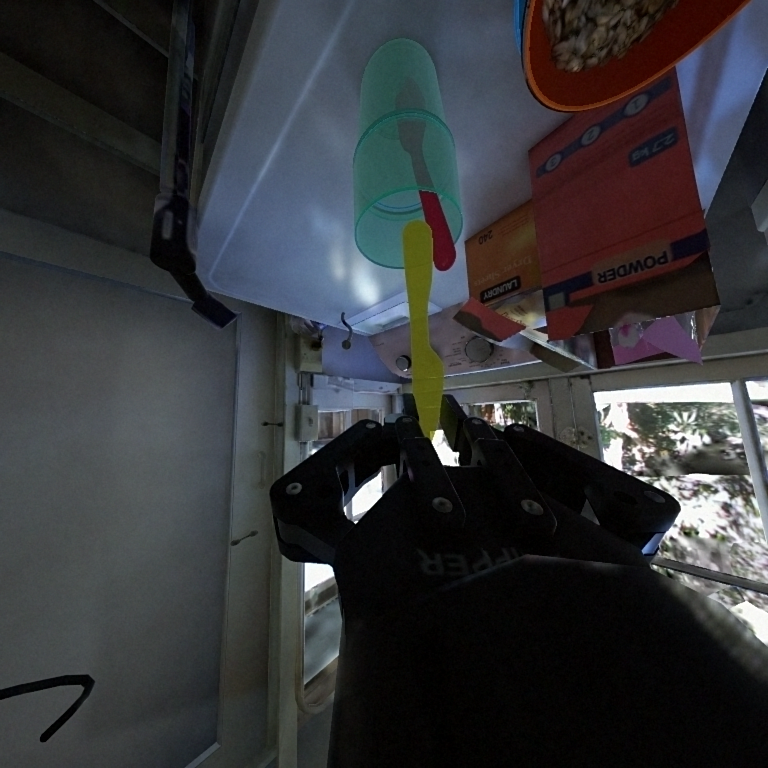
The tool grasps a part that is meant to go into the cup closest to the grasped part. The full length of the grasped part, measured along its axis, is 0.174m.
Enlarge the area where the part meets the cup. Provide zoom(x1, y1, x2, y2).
zoom(320, 80, 640, 400)
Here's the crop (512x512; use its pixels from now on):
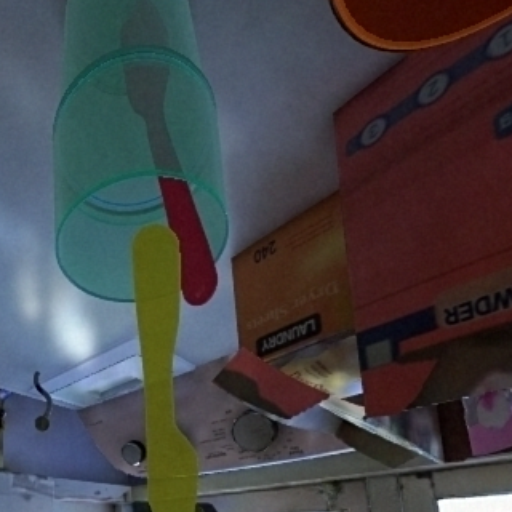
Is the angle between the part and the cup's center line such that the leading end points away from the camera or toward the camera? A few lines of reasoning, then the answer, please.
Leading end at (154, 224)
50 mm back along its center line: (158, 331)
If it were straight, that would be at (160, 326)
The difference has a component of 4.9 px away from the camera
At about 1.18 px/mm, that's 4.9 / 1.18 = 4.2 mm
Its back end leans asin(4.2 / 50) = 5° that way, so its leading end points toward the camera
So: toward
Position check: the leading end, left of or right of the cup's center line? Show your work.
Leading end at (154, 224), cup at (140, 251)
Gap along the axis ≈ 0.3 mm
Pushed straight in, it lands at (154, 224)
Its miss has a component of 15.1 px right
Scale that way ≈ 2.12 px/mm
Offset = 15.1 / 2.12 = 7.1 mm
So: right
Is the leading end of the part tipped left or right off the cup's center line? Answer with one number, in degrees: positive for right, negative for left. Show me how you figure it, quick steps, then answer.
Leading end at (154, 224)
50 mm back along its center line: (158, 331)
If it were straight, that would be at (160, 326)
The difference has a component of 2.1 px left
At about 2.28 px/mm, that's 2.1 / 2.28 = 0.9 mm
Its back end leans asin(0.9 / 50) = 1° that way, so its leading end points right
So: 1
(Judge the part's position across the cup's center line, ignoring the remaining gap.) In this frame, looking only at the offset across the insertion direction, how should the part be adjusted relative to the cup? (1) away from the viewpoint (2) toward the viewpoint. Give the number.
1
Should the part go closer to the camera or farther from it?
Farther
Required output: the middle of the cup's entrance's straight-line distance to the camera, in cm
23.0 cm
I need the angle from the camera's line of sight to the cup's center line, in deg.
51
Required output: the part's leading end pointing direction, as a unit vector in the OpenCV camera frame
[-0.03, -1.00, 0.06]
